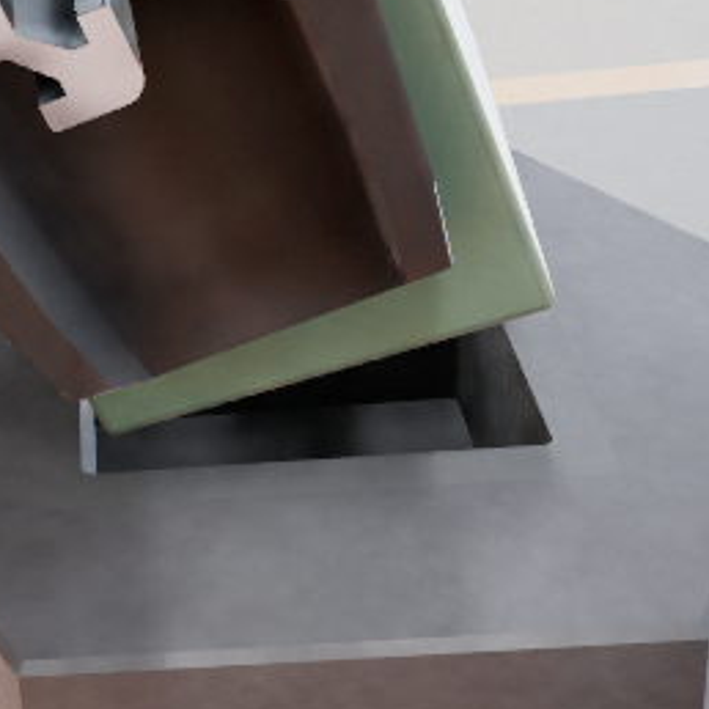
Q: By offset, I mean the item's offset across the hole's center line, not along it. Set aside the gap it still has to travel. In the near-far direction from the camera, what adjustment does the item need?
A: Move it farther from the camera.

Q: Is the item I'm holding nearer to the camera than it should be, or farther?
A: It's nearer than it should be.

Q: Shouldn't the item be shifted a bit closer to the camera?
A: No

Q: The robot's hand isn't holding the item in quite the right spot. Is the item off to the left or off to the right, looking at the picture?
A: It's off to the right.

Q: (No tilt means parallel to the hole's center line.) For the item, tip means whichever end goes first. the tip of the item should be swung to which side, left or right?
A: left

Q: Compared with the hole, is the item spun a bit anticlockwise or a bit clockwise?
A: clockwise

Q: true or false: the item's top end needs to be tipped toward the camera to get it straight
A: false

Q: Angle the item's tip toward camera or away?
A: toward

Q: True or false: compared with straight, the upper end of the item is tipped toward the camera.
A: True
